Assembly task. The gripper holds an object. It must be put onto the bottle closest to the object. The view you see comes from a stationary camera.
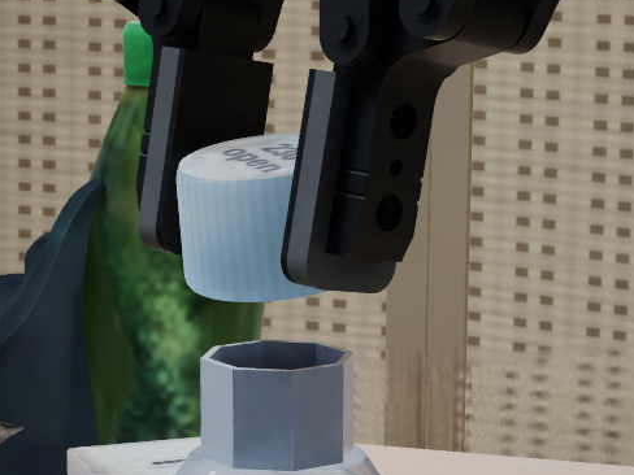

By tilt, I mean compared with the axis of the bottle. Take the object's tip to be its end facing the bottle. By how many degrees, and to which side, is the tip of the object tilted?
6° to the right

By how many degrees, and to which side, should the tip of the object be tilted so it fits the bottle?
6° to the left

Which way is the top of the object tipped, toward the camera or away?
toward

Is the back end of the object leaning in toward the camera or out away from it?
toward
